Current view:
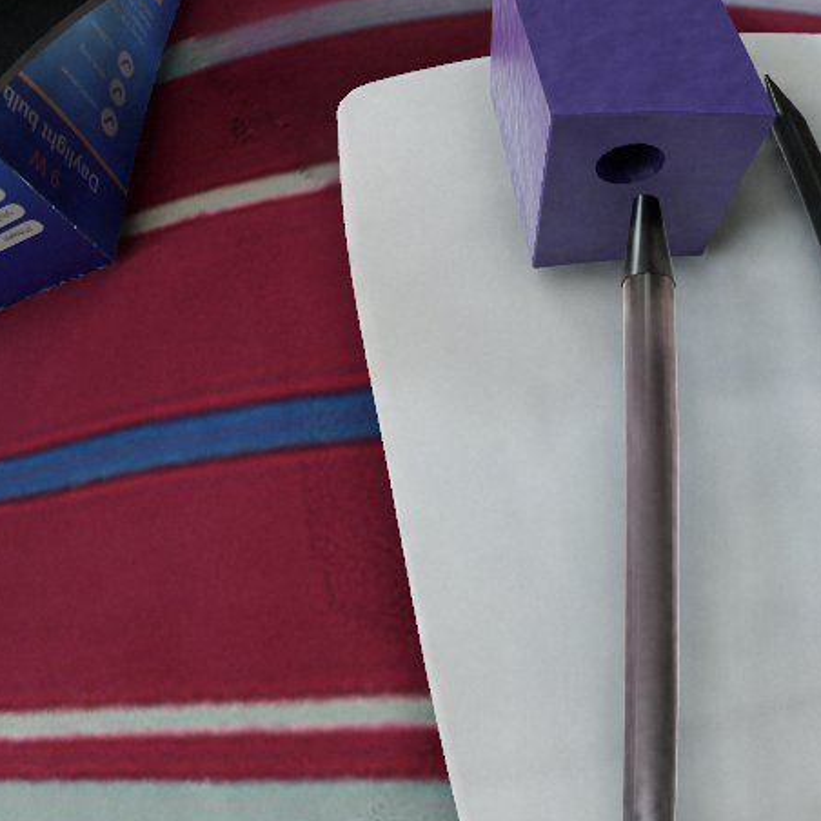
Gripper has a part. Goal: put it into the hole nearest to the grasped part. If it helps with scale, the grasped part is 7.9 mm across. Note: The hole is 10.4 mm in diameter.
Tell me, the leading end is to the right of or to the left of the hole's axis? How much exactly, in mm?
0.7 mm right
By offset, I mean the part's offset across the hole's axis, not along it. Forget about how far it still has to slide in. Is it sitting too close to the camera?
No
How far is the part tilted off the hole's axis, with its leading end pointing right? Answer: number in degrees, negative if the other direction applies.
11
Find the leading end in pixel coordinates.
(645, 196)
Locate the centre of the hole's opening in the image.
(630, 164)
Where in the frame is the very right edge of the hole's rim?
(665, 156)
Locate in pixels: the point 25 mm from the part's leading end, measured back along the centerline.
(649, 331)
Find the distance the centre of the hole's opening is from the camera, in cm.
12.5 cm
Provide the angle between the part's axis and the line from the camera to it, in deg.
54
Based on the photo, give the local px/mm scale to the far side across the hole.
3.7
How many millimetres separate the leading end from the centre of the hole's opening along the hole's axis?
3.0 mm
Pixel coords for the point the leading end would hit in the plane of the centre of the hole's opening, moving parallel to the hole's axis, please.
(641, 182)
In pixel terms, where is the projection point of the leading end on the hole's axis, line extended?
(634, 178)
